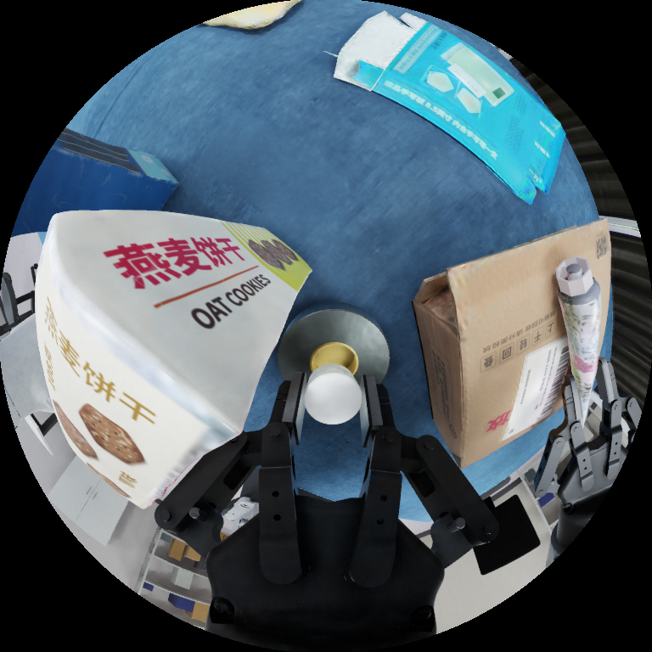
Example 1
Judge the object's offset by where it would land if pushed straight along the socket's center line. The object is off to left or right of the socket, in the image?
Left

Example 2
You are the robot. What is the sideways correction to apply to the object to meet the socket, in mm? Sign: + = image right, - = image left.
+2.5 mm

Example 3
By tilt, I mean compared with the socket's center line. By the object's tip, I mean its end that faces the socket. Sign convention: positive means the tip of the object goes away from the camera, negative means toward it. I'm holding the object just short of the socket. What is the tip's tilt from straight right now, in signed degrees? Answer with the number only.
15
